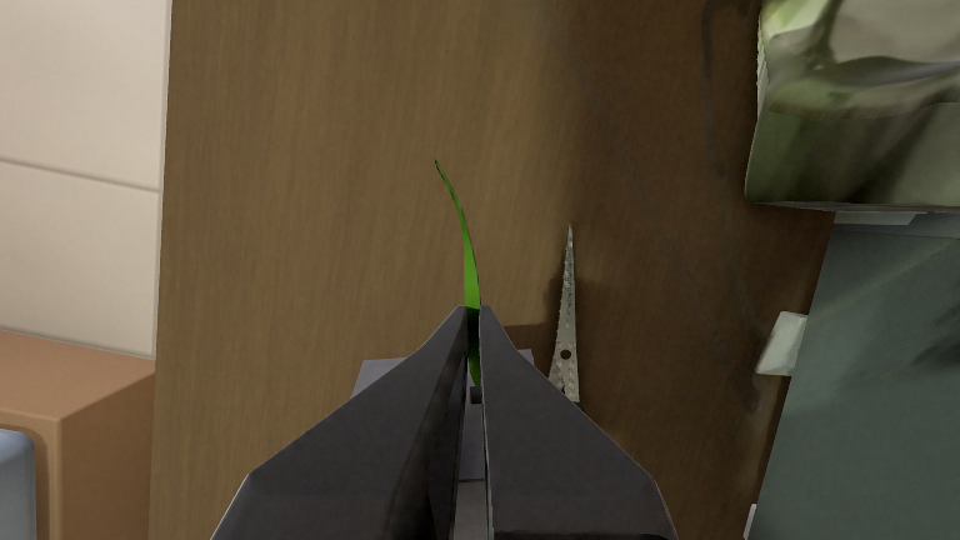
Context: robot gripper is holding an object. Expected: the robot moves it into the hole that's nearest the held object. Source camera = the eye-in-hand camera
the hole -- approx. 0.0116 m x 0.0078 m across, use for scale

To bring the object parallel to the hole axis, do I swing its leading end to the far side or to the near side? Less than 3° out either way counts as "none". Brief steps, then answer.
Leading end at [478, 384]
50 mm back along its center line: [467, 269]
If it were straight, that would be at [465, 268]
The difference has a component of 1.4 px to the near side
At about 1.83 px/mm, that's 1.4 / 1.83 = 0.8 mm
Its rear end leans asin(0.8 / 50) = 1° that way, so its leading end points to the far side
=> none
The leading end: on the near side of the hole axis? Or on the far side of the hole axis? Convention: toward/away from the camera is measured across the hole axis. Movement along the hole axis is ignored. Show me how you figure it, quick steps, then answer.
Leading end at [478, 384], hole at [485, 394]
Gap along the axis ≈ 2.1 mm
Pushed straight in, it lands at [478, 388]
Its miss has a component of 7.0 px to the far side
Scale that way ≈ 2.25 px/mm
Offset = 7.0 / 2.25 = 3.1 mm
=> far side
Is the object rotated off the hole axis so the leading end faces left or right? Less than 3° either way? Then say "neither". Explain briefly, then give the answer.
Leading end at [478, 384]
50 mm back along its center line: [467, 269]
If it were straight, that would be at [465, 268]
The difference has a component of 1.7 px right
At about 3.46 px/mm, that's 1.7 / 3.46 = 0.5 mm
Its rear end leans asin(0.5 / 50) = 1° that way, so its leading end points left
=> neither
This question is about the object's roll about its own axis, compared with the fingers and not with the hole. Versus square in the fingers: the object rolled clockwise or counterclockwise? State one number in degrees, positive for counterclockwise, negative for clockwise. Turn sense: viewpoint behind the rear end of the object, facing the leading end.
-7
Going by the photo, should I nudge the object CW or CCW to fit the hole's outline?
Nudge it 10° CCW.
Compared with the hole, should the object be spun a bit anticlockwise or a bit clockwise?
anticlockwise
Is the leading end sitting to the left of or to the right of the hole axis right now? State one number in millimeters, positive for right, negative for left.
-2.2
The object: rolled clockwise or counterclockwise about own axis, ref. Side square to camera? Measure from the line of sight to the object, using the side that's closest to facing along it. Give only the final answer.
clockwise
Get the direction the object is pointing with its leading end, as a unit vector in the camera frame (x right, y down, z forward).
[0.06, 0.84, 0.55]
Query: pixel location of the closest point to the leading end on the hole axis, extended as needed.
[485, 390]
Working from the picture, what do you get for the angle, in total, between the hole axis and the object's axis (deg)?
1°
